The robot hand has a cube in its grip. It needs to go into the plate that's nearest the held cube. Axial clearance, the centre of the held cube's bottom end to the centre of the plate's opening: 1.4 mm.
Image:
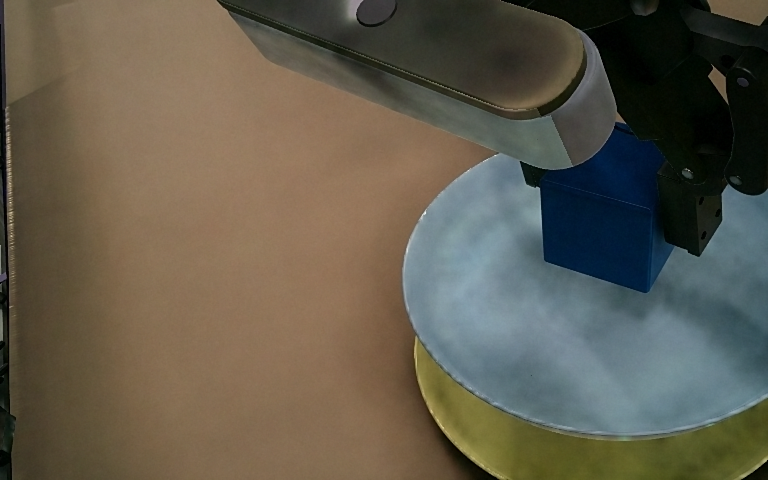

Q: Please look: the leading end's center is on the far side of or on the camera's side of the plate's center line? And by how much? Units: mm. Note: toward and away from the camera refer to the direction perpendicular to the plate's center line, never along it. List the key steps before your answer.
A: Leading end at [616, 243], plate at [607, 258]
Gap along the axis ≈ 1.4 mm
Pushed straight in, it lands at [616, 245]
Its miss has a component of 13.0 px away from the camera
Scale that way ≈ 1.58 px/mm
Offset = 13.0 / 1.58 = 8.2 mm
=> Far side, 8.2 mm

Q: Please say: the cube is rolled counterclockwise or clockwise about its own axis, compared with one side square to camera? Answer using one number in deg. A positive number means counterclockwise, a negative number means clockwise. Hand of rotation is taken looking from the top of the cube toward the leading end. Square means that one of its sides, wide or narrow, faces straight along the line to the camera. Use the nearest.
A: -22

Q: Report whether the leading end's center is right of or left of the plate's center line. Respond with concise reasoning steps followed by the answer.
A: Leading end at [616, 243], plate at [607, 258]
Gap along the axis ≈ 1.4 mm
Pushed straight in, it lands at [616, 245]
Its miss has a component of 8.2 px right
Scale that way ≈ 2.29 px/mm
Offset = 8.2 / 2.29 = 3.6 mm
=> Right

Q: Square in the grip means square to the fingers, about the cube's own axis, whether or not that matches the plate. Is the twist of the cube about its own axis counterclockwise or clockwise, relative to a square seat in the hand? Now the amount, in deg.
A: Counterclockwise, 8 deg

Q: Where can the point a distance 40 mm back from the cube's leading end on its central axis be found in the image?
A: [617, 174]

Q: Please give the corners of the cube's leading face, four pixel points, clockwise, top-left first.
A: [588, 195], [689, 223], [647, 296], [542, 262]

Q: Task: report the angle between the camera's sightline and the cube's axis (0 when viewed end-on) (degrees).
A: 46 deg

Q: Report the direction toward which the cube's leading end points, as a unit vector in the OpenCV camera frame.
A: [0.16, 0.72, 0.68]

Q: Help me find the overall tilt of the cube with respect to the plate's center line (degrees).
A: 1 deg

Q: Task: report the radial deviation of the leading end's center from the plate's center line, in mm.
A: 9.0 mm
